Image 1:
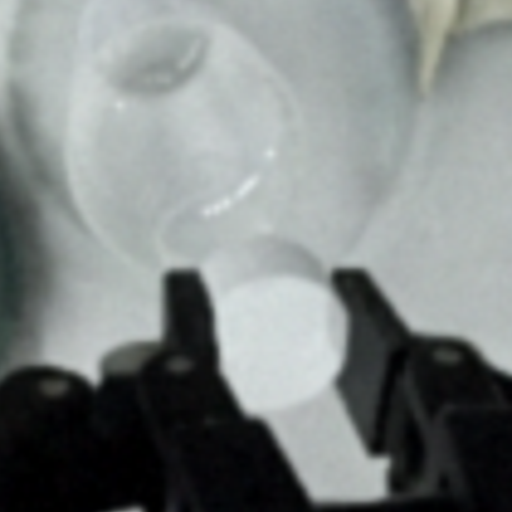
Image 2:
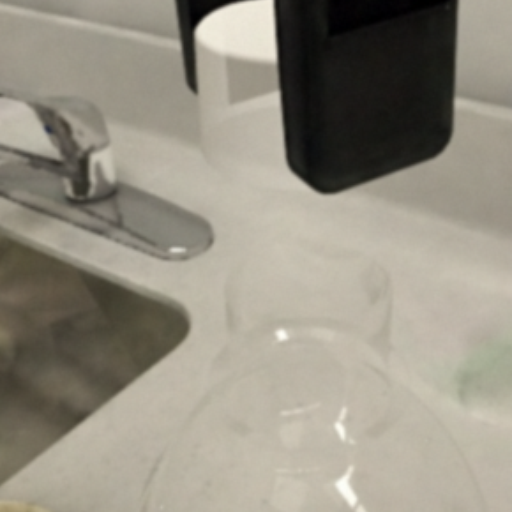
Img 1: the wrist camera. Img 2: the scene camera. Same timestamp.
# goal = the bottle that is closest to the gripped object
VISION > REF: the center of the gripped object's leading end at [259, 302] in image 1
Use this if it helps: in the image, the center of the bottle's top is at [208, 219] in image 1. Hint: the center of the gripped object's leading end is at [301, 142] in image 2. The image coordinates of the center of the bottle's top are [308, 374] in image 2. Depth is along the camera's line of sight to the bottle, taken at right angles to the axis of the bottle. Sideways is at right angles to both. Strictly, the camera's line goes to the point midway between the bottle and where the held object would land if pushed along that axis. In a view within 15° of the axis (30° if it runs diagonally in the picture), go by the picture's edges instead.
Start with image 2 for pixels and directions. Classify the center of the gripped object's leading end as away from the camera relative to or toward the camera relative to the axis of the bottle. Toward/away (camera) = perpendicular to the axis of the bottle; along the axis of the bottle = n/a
away
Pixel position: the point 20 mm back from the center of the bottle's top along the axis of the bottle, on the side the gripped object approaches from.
[307, 271]
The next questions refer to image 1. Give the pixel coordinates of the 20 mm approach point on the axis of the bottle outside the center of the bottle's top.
[219, 253]
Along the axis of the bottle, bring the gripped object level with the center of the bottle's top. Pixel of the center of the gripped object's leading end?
[232, 229]
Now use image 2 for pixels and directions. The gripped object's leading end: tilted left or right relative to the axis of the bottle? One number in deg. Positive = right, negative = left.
-1
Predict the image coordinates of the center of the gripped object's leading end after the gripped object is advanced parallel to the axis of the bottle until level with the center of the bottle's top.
[303, 349]
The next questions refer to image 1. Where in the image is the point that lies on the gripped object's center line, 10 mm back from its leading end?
[267, 326]
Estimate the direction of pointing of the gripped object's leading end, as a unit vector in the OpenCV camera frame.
[-0.01, -0.35, 0.94]
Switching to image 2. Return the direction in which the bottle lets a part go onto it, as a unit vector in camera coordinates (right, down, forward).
[0.06, 0.84, 0.53]
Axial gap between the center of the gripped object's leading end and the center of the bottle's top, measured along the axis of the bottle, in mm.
38.4 mm
